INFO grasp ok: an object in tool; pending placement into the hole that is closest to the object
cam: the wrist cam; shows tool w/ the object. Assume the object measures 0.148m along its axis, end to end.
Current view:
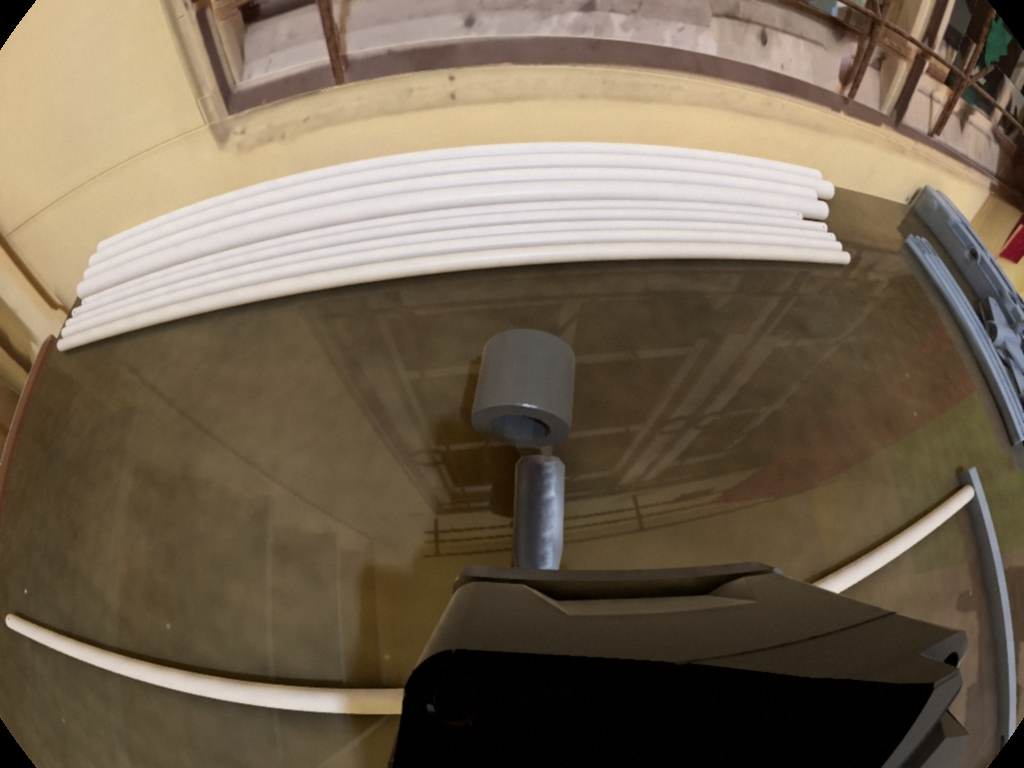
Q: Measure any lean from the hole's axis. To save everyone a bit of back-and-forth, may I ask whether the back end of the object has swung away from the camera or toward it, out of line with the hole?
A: Away
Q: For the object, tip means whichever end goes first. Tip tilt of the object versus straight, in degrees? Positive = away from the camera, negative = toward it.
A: -13°
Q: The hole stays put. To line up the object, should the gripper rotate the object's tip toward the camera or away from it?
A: Rotate the tip 13° away from the camera.
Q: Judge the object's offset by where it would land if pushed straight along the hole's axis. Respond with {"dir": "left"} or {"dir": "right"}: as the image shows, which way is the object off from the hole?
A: {"dir": "right"}
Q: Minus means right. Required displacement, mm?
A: 8.1 mm
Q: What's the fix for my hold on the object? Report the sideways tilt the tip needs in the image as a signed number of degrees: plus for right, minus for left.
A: 5°
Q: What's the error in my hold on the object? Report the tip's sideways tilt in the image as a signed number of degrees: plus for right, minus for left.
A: -5°
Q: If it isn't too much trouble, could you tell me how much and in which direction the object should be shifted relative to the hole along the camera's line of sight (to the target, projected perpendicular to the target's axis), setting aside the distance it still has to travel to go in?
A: 3.4 mm toward the camera
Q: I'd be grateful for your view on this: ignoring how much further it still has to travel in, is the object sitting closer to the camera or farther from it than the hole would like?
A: farther
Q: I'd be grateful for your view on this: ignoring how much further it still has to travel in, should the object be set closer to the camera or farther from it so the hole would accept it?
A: closer
